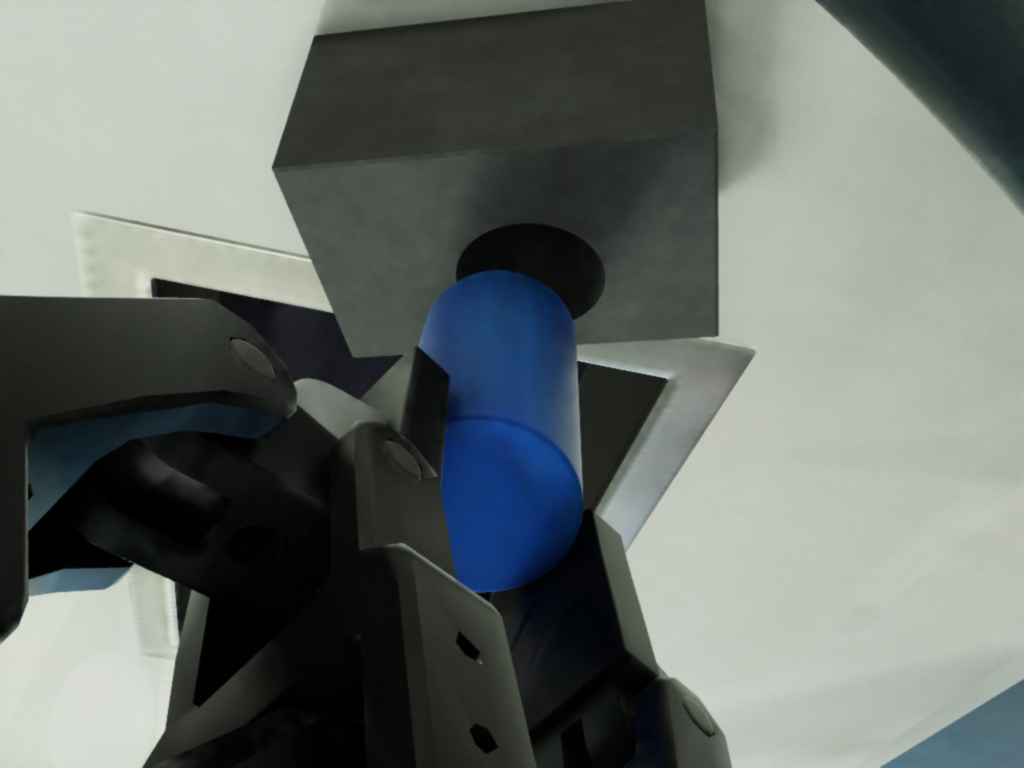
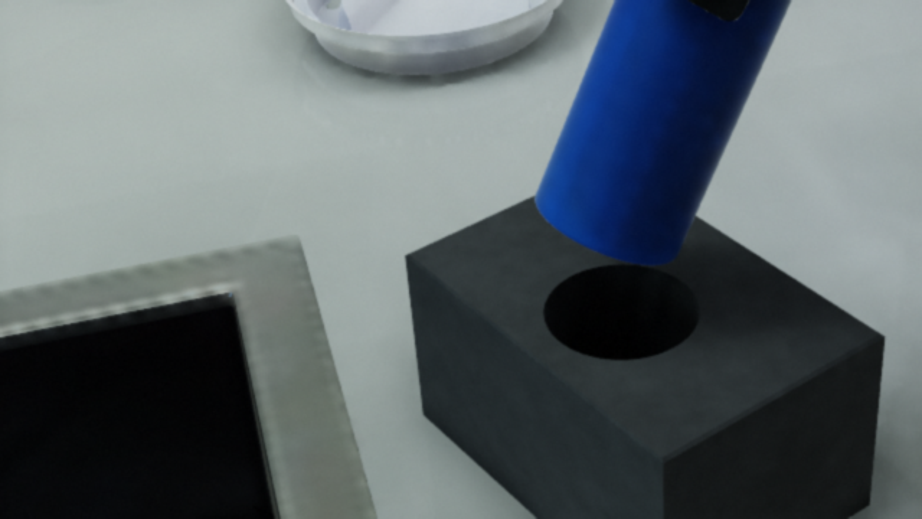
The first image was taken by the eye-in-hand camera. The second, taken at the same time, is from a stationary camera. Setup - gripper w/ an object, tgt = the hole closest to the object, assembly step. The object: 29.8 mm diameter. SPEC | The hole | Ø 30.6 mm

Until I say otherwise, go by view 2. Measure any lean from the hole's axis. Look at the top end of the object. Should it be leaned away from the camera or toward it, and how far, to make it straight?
Toward the camera, 12 degrees

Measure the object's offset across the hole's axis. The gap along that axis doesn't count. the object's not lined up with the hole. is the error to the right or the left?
to the left

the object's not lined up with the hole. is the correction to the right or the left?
to the right

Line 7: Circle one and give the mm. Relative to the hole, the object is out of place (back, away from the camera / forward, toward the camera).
Back, away from the camera, 4.4 mm

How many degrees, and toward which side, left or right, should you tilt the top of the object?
23 degrees, left

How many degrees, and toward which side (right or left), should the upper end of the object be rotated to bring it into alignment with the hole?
23° to the left
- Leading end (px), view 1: [499, 341]
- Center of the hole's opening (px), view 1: [530, 278]
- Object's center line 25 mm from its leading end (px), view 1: [493, 397]
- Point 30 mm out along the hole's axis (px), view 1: [522, 393]
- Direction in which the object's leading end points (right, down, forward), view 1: [0.03, -0.43, 0.90]
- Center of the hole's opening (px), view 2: [621, 310]
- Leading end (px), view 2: [605, 226]
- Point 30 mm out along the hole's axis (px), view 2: [618, 182]
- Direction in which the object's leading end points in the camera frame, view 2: [-0.34, 0.85, 0.40]
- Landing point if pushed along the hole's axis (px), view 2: [607, 297]
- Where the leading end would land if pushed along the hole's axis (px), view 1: [505, 278]

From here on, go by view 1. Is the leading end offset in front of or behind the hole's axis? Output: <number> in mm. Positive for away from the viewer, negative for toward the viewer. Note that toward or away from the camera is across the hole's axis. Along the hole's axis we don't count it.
0.4

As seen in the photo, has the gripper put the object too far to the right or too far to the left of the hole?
It has put it too far to the left.

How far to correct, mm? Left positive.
-5.1 mm
